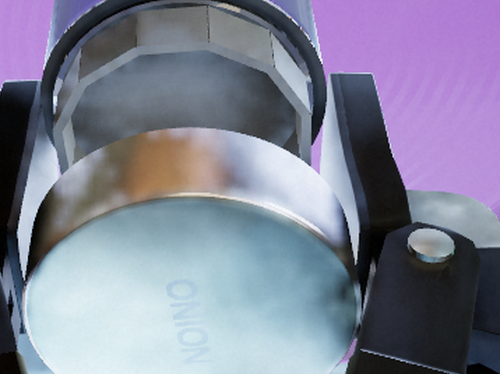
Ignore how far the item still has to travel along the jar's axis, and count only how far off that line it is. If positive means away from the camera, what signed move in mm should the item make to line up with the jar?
-6.1 mm

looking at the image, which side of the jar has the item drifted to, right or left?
right
